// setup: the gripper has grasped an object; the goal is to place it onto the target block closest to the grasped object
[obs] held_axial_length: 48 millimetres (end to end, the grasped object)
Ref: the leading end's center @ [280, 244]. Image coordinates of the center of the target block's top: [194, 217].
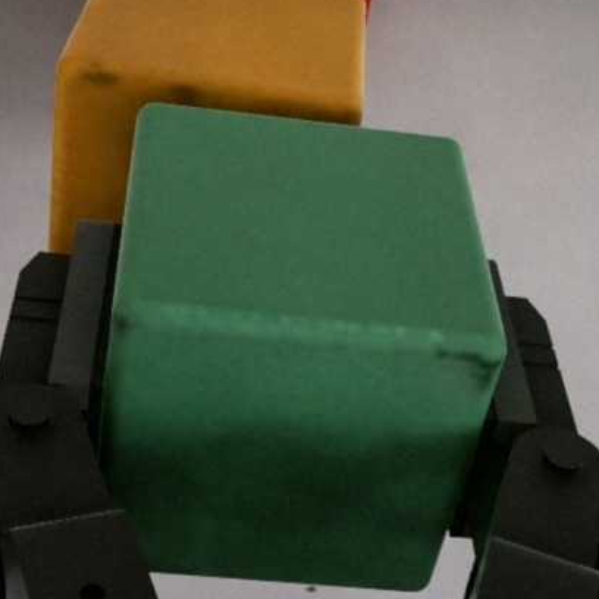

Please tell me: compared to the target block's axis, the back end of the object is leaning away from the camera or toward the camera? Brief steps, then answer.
If it were straight, the object would be seen about 33° from end-on
It's seen about 37° from end-on
Its back end leans 37 - 33 = 4° away from the camera, so its leading end points toward the camera
Final answer: away
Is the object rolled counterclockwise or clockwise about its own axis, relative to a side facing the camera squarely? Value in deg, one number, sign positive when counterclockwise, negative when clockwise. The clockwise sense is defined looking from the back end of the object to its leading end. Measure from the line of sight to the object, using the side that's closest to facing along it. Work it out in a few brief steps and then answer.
Across its leading end, its midline runs from [128, 228] to [427, 260]
Square to the camera, that would run from [129, 248] to [431, 240]
So it's rolled about 10° clockwise
Final answer: -10
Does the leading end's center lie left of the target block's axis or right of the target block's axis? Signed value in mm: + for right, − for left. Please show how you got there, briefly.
Leading end at [280, 244], target block at [194, 217]
Gap along the axis ≈ 7.1 mm
Pushed straight on, it lands at [283, 220]
Its miss has a component of 88.0 px right
Scale that way ≈ 6.27 px/mm
Offset = 88.0 / 6.27 = 14.0 mm
Final answer: 14.0
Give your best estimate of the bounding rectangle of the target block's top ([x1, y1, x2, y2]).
[45, 62, 362, 352]
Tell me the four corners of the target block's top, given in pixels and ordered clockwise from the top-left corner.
[55, 62], [362, 110], [316, 352], [45, 312]
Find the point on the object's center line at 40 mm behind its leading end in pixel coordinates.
[285, 427]
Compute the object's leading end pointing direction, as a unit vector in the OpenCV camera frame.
[-0.03, -0.62, 0.78]
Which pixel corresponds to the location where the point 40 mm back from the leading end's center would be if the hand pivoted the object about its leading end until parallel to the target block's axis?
[260, 410]
